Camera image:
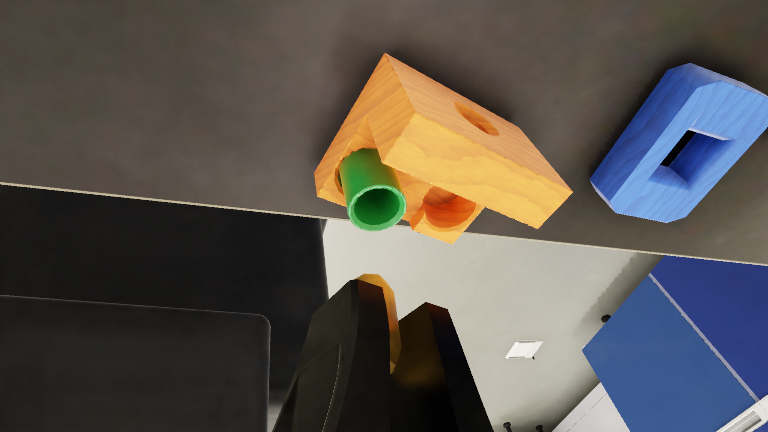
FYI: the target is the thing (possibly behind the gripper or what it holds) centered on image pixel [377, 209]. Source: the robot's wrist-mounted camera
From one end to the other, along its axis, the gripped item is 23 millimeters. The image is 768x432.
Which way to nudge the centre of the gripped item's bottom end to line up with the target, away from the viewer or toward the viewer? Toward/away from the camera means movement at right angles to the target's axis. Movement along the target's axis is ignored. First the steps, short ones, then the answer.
Leading end at (368,284), target at (377,209)
Gap along the axis ≈ 30.2 mm
Pushed straight in, it lands at (352,208)
Its miss has a component of 7.6 px toward the viewer
Scale that way ≈ 2.59 px/mm
Offset = 7.6 / 2.59 = 2.9 mm
Final answer: Away
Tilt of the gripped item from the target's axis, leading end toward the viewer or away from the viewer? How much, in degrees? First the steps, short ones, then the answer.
If it were straight, the gripped item would be seen about 49° from end-on
It's seen about 50° from end-on
Its back end leans 50 - 49 = 1° away from the viewer, so its leading end points toward the viewer
Final answer: 1° toward
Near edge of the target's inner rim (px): (373,189)
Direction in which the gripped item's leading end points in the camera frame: [-0.09, -0.66, 0.74]
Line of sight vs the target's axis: 40°
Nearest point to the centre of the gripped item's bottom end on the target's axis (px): (399,284)
